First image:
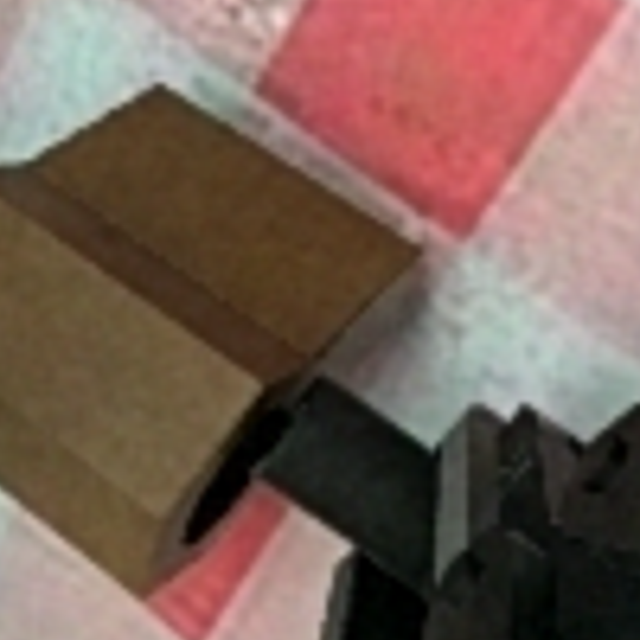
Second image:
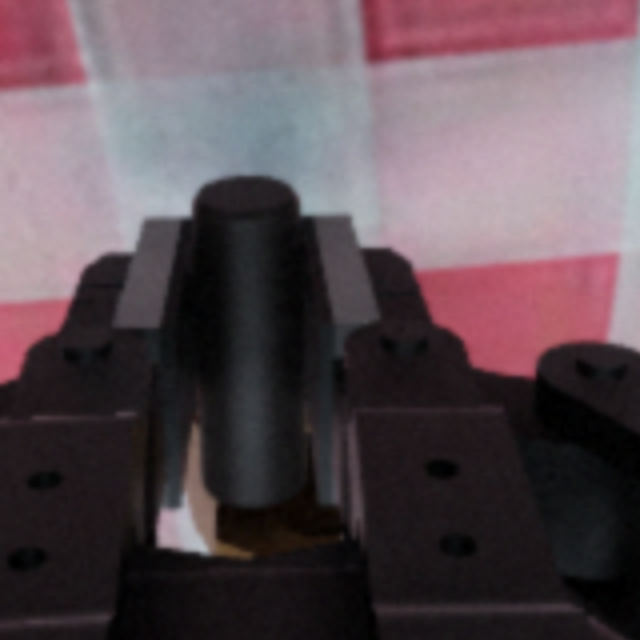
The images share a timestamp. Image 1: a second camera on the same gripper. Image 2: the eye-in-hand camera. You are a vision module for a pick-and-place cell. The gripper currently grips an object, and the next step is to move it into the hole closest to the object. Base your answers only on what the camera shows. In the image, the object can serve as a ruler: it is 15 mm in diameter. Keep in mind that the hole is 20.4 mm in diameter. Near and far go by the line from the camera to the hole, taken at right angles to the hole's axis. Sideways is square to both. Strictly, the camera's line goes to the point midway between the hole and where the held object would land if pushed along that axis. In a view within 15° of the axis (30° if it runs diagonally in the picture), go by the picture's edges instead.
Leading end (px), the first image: [287, 422]
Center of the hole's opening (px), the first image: [235, 476]
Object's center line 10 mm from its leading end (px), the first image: [356, 471]
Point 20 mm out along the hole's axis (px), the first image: [370, 576]
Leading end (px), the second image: [254, 474]
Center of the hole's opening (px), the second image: [326, 476]
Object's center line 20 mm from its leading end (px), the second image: [250, 349]
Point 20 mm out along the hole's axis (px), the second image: [310, 376]
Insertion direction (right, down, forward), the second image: [0.12, 0.81, 0.57]
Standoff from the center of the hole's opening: 2.5 mm
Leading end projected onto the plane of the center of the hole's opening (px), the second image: [256, 486]
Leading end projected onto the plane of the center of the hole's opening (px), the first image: [271, 410]

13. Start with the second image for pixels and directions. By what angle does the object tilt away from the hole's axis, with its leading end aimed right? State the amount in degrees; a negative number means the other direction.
-8

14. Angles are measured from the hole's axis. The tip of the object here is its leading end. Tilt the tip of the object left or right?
Right

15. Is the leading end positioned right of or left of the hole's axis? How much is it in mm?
10.0 mm left

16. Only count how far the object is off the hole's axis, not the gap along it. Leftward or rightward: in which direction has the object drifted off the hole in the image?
Leftward

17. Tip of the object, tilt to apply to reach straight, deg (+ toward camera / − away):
-14°

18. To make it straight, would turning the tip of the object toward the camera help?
No
